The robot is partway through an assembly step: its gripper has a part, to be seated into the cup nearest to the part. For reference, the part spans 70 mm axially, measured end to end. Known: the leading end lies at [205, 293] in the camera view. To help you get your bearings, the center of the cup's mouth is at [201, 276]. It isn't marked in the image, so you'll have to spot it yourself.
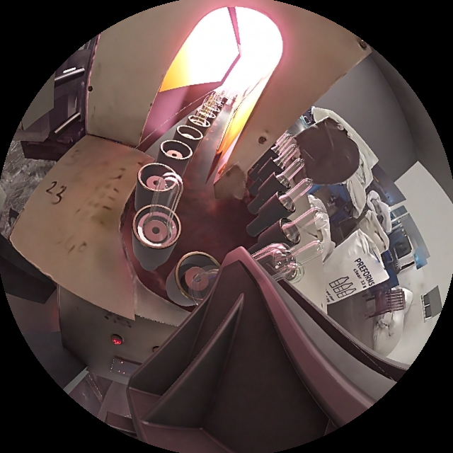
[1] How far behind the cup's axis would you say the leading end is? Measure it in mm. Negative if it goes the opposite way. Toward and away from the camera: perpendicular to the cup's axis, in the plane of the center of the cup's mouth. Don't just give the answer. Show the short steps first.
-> Leading end at [205, 293], cup at [201, 276]
Gap along the axis ≈ 4.2 mm
Pushed straight in, it lands at [203, 293]
Its miss has a component of 7.2 px toward the viewer
Scale that way ≈ 1.27 px/mm
Offset = 7.2 / 1.27 = 5.7 mm
Final answer: -5.7
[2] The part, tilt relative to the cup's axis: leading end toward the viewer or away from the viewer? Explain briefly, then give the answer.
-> If it were straight, the part would be seen about 23° from end-on
It's seen about 32° from end-on
Its tail end leans 32 - 23 = 9° away from the viewer, so its leading end points toward the viewer
Final answer: Toward
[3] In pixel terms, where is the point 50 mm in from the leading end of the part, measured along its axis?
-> [260, 269]
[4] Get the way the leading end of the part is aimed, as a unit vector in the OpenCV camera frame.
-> [-0.59, 0.51, 0.62]
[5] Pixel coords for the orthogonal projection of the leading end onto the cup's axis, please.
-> [203, 274]
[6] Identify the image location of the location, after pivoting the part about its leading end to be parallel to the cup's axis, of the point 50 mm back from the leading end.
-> [248, 275]
